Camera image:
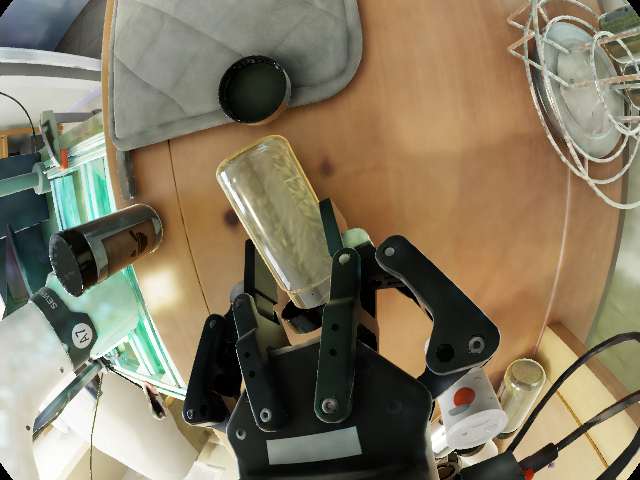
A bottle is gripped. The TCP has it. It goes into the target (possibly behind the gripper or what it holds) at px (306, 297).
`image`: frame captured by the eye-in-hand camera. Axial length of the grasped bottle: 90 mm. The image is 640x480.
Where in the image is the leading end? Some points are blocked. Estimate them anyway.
[322, 287]
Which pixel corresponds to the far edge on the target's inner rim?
[301, 289]
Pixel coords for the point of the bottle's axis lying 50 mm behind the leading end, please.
[281, 214]
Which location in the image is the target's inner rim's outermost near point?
[312, 307]
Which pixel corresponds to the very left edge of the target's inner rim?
[281, 316]
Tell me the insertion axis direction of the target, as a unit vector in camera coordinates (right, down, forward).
[0.57, 0.80, 0.19]
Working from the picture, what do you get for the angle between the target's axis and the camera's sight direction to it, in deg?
71 degrees
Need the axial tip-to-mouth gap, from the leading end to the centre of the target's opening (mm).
4.7 mm
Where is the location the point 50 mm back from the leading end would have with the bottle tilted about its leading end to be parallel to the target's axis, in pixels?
[272, 219]
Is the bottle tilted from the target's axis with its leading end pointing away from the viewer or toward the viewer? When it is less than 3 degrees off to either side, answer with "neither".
away
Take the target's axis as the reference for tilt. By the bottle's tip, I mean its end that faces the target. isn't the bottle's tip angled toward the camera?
no
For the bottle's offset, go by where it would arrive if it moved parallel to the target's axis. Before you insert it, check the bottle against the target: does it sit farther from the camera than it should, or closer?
Closer
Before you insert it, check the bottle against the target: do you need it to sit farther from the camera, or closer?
Farther
